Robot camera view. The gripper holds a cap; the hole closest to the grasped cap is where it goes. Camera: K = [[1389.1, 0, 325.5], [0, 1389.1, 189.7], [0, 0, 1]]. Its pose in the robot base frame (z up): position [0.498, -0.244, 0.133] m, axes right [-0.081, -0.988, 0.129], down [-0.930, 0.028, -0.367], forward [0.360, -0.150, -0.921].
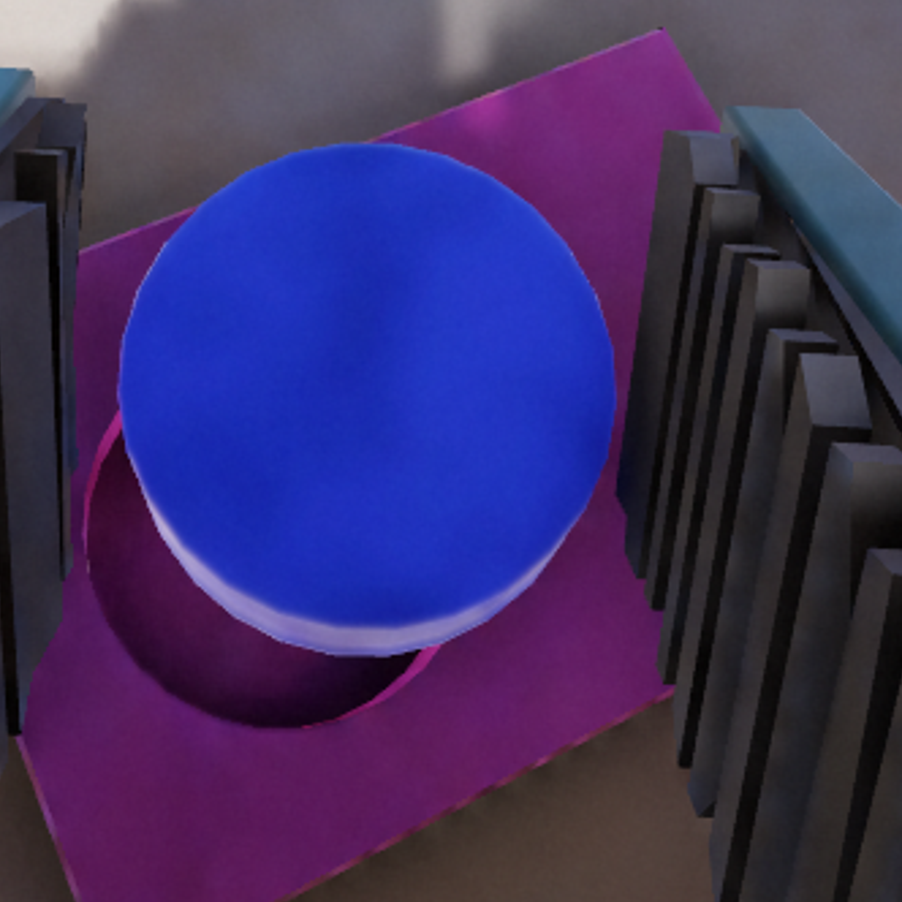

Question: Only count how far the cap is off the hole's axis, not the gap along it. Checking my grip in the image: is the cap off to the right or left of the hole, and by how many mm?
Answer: Right, 2 mm
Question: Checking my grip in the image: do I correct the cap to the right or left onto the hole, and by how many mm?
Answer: Left, 2 mm
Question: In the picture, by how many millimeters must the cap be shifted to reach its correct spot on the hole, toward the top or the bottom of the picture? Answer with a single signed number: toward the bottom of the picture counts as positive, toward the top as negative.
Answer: +2 mm
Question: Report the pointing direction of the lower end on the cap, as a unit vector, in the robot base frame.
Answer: [-0.03, -0.13, -0.99]
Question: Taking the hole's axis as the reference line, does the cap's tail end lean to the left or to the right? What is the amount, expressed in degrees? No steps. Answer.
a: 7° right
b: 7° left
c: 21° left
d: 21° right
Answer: b
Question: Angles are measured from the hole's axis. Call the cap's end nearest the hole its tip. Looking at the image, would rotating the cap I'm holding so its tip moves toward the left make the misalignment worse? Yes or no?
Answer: No
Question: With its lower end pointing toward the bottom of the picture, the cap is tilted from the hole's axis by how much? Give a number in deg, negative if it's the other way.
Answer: +1
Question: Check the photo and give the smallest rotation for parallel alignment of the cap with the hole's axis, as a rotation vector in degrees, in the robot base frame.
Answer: [7, -2, 0]
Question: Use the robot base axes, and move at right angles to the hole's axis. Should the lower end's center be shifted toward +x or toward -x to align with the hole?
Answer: -x
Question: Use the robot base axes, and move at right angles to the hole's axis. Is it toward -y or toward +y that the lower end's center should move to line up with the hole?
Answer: +y
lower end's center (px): (361, 419)
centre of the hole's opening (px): (284, 516)
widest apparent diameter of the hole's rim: 404 px
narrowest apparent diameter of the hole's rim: 393 px
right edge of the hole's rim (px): (478, 520)
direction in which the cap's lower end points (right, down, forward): [0.00, 0.39, 0.92]
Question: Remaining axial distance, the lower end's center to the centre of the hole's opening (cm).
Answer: Can't tell exactly when looking along the axis: about 2.2 to 3.5 cm. A side view would settle it.
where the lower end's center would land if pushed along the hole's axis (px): (311, 489)
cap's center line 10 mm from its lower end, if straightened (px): (388, 382)
